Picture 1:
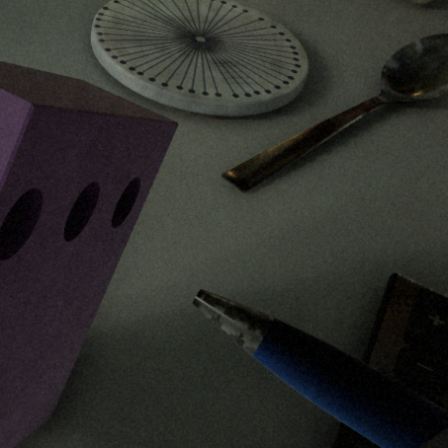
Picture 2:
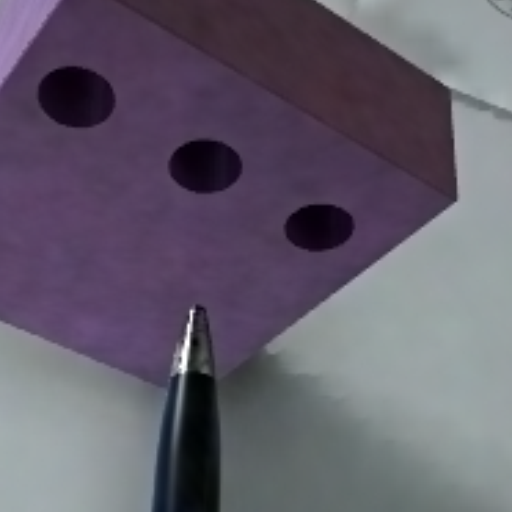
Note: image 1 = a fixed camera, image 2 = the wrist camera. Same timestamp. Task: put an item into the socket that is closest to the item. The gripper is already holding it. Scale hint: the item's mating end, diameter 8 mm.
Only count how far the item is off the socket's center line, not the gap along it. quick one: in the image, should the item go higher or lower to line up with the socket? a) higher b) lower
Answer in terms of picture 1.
a

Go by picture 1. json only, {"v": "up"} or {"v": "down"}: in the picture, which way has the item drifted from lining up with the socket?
{"v": "down"}

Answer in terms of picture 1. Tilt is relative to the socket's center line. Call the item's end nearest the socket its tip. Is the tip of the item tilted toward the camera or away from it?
toward

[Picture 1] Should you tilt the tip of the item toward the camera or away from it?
away

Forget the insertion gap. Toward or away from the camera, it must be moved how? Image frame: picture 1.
Toward the camera

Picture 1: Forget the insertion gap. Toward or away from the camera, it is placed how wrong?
Too far away from the camera

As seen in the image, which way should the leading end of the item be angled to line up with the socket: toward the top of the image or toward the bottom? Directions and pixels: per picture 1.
bottom
